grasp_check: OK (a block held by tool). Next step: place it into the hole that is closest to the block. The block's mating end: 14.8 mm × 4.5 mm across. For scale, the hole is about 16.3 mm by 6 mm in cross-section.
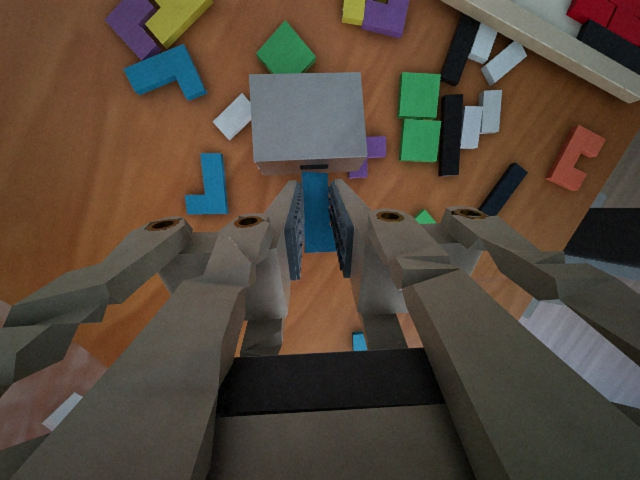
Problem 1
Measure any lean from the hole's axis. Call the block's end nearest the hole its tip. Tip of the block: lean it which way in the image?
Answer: Left
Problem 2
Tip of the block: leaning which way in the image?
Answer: Right
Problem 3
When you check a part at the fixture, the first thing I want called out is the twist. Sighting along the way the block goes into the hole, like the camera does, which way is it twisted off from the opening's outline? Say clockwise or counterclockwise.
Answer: clockwise
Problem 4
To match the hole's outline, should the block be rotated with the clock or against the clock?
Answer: against
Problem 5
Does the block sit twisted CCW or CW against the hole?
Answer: It sits twisted 14° CW.
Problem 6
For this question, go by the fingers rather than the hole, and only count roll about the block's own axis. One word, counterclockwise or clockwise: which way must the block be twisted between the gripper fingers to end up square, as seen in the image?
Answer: counterclockwise
